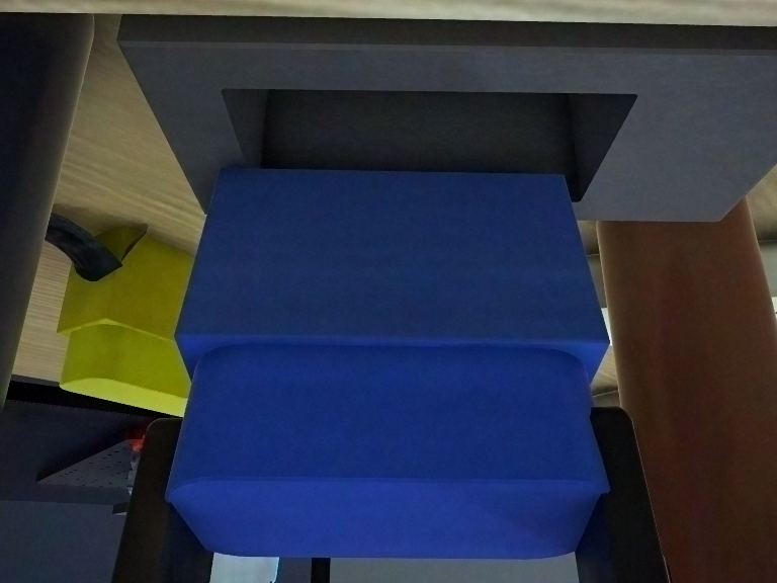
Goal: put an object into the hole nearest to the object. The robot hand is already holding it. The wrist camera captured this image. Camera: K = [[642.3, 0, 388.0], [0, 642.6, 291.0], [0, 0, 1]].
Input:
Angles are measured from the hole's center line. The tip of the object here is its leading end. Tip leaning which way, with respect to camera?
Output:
Away from the camera.
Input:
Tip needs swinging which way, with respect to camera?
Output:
Toward the camera.
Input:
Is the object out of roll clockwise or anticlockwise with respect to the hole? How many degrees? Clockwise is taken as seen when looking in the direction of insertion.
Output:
Clockwise, 1°
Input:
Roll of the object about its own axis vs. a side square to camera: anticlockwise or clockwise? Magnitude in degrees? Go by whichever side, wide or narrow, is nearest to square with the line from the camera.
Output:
Clockwise, 2°
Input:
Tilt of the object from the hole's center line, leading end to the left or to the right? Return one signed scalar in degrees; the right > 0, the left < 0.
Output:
-1
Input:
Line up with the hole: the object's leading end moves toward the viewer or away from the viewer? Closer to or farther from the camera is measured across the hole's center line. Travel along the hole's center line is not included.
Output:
Toward
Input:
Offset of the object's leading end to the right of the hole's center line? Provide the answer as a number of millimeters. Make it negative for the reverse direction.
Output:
-6.2
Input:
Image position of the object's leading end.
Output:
(390, 233)
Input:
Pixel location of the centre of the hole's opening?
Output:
(423, 152)
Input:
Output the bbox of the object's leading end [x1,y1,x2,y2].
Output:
[218, 167, 565, 287]
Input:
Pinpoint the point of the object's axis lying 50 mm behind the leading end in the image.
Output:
(390, 468)
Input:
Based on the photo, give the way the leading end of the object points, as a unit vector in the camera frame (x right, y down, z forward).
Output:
[0.00, -0.75, 0.66]
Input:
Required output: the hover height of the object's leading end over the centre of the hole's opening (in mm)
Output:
5.5 mm
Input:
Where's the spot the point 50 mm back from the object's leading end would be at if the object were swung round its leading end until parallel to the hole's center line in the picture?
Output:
(388, 496)
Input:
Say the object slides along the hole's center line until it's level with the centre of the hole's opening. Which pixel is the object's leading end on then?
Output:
(390, 208)
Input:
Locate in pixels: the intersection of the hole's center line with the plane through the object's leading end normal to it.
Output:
(424, 180)
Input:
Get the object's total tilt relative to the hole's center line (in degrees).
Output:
18°
